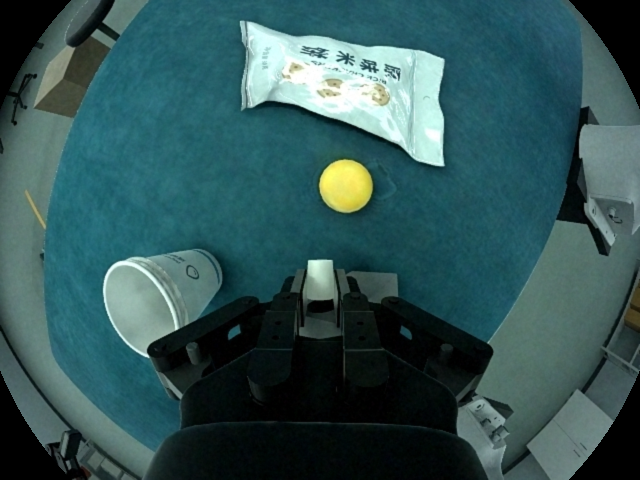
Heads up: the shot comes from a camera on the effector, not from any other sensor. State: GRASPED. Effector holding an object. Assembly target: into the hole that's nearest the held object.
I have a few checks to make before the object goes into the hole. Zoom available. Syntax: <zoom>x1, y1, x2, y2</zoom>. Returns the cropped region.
<zoom>270, 240, 370, 340</zoom>
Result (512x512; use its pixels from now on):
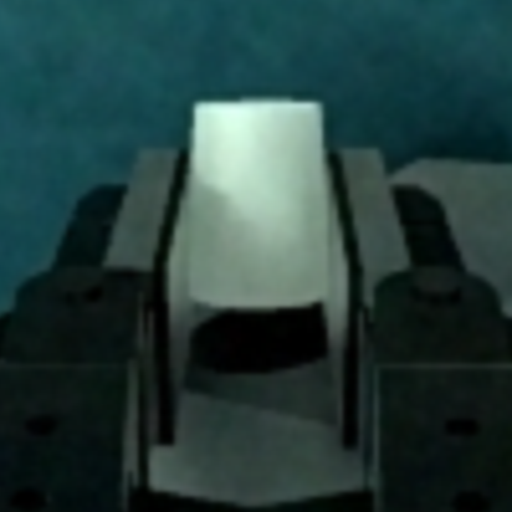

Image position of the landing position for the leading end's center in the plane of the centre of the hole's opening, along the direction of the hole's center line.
(265, 335)

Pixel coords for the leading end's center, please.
(259, 293)

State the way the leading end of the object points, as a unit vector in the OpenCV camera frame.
[0.01, 1.00, -0.03]

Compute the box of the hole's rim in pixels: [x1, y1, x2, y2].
[182, 299, 353, 374]

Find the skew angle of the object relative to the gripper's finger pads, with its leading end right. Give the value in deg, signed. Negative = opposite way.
0.5

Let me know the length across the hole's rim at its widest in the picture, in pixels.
173

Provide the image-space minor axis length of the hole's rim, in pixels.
71

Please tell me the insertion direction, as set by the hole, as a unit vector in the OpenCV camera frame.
[0.14, 0.98, 0.15]

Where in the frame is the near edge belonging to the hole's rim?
(273, 372)

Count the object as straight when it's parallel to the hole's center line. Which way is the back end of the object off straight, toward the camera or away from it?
Away from the camera, by 10.2°.

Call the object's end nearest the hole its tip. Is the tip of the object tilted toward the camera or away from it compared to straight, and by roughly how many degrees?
Toward the camera, 10.2°

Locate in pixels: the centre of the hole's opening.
(267, 334)

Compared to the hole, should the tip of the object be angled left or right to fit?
Right.

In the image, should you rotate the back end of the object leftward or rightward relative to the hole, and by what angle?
Leftward, 8.0°

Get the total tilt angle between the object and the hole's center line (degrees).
12.9
